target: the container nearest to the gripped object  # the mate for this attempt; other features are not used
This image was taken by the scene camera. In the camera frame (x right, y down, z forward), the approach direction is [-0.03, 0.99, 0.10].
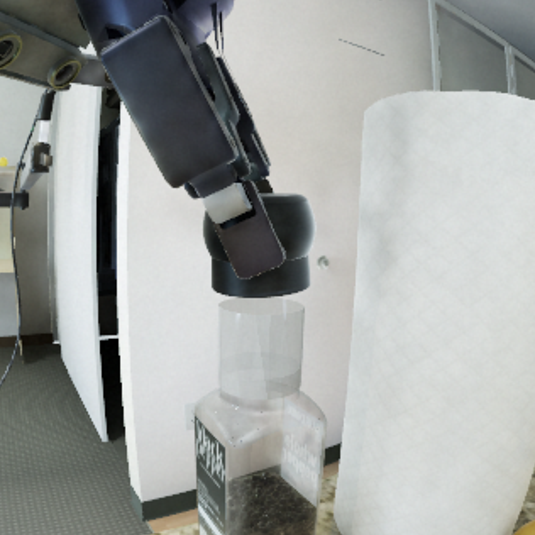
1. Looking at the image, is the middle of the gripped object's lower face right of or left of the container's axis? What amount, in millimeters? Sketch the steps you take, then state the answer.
Leading end at (261, 285), container at (261, 304)
Gap along the axis ≈ 9.8 mm
Pushed straight on, it lands at (260, 305)
Its miss has a component of 0.6 px left
Scale that way ≈ 2.06 px/mm
Offset = 0.6 / 2.06 = 0.3 mm
So: Left, 0.3 mm

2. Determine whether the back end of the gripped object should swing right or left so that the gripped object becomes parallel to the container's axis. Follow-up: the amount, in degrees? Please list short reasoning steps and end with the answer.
Leading end at (261, 285)
10 mm back along its center line: (260, 264)
If it were straight, that would be at (261, 264)
The difference has a component of 1.3 px left
At about 2.09 px/mm, that's 1.3 / 2.09 = 0.6 mm
Its back end leans asin(0.6 / 10) = 3° that way, so its leading end points right
So: Right, 3 deg

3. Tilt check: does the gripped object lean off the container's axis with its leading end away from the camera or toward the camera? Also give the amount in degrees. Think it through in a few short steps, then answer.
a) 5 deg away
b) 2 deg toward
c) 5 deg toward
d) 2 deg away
If it were straight, the gripped object would be seen about 81° from end-on
It's seen about 76° from end-on
Its back end leans 81 - 76 = 5° toward the camera, so its leading end points away from the camera
So: a

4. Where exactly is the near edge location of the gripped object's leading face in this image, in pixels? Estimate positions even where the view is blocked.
(261, 298)

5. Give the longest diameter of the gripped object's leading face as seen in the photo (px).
99 px

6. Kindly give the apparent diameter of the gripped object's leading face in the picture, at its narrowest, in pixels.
24 px

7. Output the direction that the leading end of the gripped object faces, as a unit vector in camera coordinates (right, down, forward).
[0.04, 0.98, 0.17]
